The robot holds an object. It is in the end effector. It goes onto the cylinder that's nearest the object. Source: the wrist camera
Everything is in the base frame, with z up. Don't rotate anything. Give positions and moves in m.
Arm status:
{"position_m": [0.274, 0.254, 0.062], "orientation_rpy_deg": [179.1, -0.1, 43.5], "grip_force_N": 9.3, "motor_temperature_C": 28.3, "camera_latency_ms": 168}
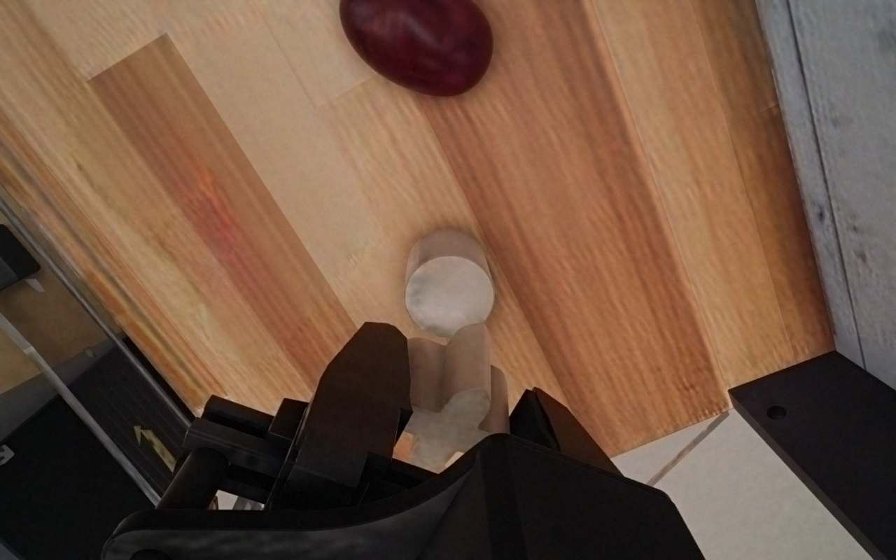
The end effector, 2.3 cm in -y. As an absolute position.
[0.274, 0.231, 0.062]

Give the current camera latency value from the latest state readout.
168 ms
